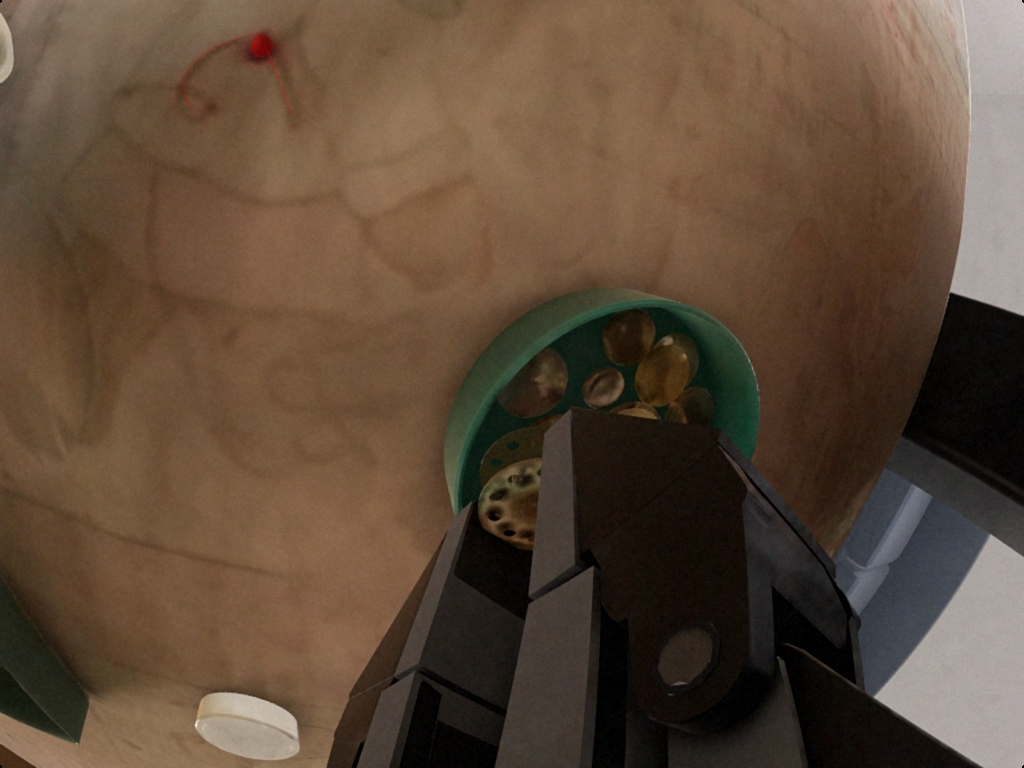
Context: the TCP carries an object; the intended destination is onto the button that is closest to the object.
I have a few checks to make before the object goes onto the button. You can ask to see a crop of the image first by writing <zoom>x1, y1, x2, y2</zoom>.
<zoom>370, 320, 670, 620</zoom>
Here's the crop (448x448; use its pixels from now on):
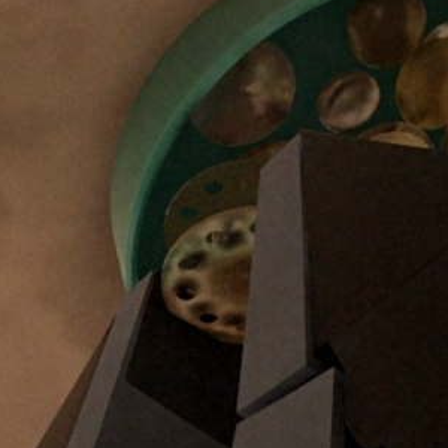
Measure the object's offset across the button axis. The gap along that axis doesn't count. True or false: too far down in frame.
True
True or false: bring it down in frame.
False
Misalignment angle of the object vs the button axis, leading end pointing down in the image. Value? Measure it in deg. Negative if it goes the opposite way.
-5
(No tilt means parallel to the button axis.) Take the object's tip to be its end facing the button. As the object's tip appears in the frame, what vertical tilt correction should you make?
Tip tilted down
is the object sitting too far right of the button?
no
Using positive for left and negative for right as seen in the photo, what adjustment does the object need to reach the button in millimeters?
-7 mm
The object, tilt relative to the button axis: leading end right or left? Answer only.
Right
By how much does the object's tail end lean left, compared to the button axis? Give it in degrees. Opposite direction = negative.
+15
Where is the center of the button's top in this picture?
[244, 95]
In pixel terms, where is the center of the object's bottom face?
[244, 226]
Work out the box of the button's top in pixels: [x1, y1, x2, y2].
[187, 39, 297, 148]
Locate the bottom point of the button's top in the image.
[243, 148]
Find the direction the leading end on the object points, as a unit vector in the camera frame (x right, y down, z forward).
[-0.03, -0.44, 0.90]
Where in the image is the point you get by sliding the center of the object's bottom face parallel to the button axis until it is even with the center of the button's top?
[197, 155]
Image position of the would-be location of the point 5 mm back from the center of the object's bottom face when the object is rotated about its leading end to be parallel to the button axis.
[258, 247]
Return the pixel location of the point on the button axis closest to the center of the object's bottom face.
[303, 154]
